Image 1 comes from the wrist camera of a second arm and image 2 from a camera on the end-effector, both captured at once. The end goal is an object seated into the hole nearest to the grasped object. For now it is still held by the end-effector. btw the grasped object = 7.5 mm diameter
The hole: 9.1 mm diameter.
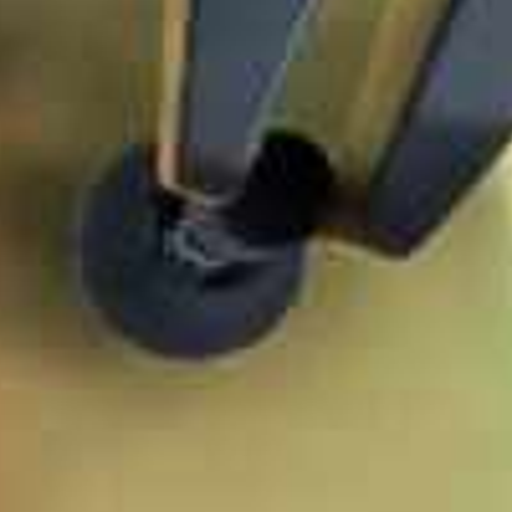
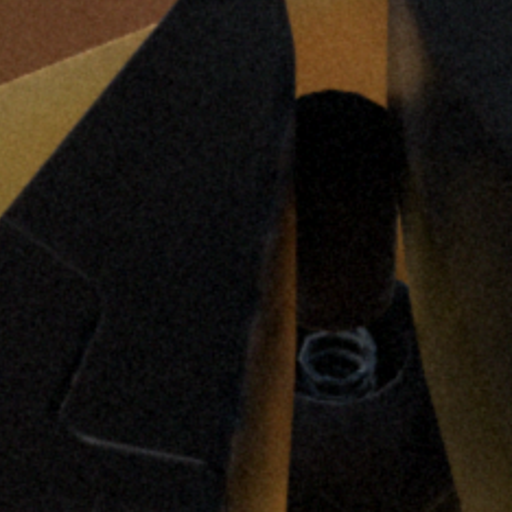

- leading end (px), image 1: [241, 206]
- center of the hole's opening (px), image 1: [215, 226]
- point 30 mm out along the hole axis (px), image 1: [369, 109]
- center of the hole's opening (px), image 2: [336, 337]
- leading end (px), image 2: [331, 291]
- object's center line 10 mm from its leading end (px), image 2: [333, 162]
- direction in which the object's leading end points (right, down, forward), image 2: [0.03, 0.85, 0.52]
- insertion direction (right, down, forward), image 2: [0.10, 0.74, 0.67]
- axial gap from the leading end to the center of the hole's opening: 5.2 mm
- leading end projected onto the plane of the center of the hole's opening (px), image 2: [334, 342]
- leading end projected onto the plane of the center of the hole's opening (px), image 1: [219, 221]
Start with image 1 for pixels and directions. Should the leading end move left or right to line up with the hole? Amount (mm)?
left, 0.3 mm
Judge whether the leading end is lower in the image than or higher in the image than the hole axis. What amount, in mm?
higher, 0.3 mm
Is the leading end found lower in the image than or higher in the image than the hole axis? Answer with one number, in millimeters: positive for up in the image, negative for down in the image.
0.3
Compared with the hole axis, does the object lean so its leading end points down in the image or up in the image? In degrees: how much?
up, 8°
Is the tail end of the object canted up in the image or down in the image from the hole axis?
down
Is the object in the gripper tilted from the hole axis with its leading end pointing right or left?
right
